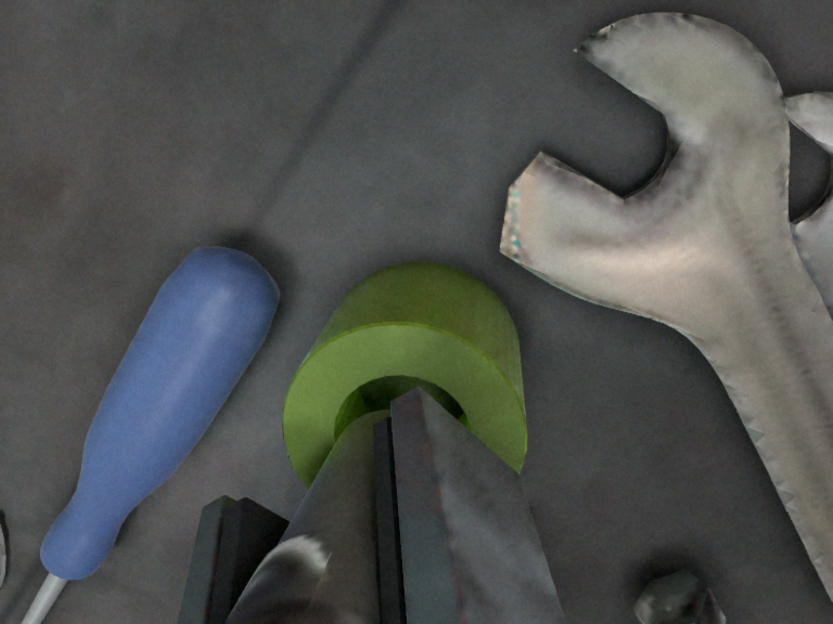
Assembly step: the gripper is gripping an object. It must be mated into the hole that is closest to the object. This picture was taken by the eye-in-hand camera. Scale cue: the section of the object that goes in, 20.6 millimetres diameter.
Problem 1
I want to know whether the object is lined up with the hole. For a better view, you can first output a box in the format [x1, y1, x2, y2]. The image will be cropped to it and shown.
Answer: [190, 264, 550, 624]
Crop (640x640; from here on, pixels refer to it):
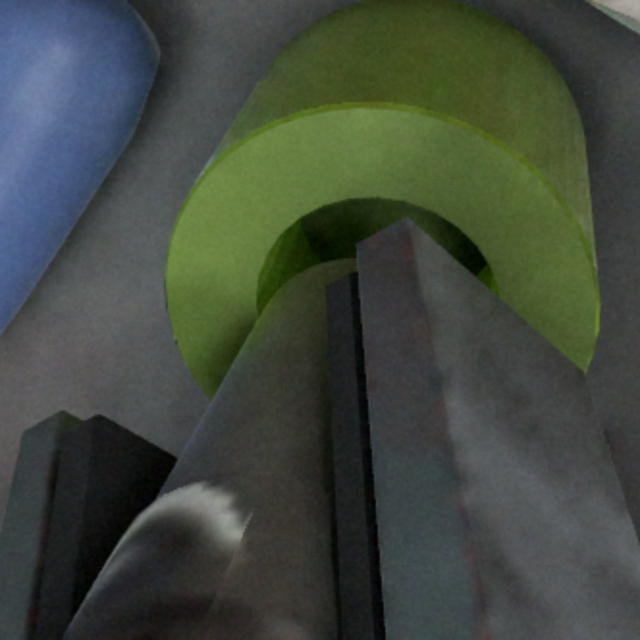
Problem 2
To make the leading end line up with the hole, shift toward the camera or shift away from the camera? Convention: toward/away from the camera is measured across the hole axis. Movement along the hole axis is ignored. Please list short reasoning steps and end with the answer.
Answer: Leading end at (369, 365), hole at (377, 309)
Gap along the axis ≈ 3.9 mm
Pushed straight in, it lands at (375, 340)
Its miss has a component of 30.7 px away from the camera
Scale that way ≈ 9.73 px/mm
Offset = 30.7 / 9.73 = 3.2 mm
Answer: toward
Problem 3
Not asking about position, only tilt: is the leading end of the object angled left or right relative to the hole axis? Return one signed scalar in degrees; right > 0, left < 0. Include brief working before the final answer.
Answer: Leading end at (369, 365)
20 mm back along its center line: (310, 520)
If it were straight, that would be at (331, 529)
The difference has a component of 22.5 px left
At about 14.34 px/mm, that's 22.5 / 14.34 = 1.6 mm
Its tail end leans asin(1.6 / 20) = 5° that way, so its leading end points right
Answer: +5
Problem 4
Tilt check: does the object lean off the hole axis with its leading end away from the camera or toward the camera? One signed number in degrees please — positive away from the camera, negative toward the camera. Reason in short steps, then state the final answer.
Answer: Leading end at (369, 365)
20 mm back along its center line: (310, 520)
If it were straight, that would be at (331, 529)
The difference has a component of 3.1 px toward the camera
At about 11.36 px/mm, that's 3.1 / 11.36 = 0.3 mm
Its tail end leans asin(0.3 / 20) = 1° that way, so its leading end points away from the camera
Answer: +1
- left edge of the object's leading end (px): (255, 332)
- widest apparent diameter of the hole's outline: 247 px
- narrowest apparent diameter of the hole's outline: 213 px
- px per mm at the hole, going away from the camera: 9.8
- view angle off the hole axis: 32°
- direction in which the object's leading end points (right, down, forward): [0.18, -0.32, 0.93]
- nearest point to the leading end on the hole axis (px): (371, 333)
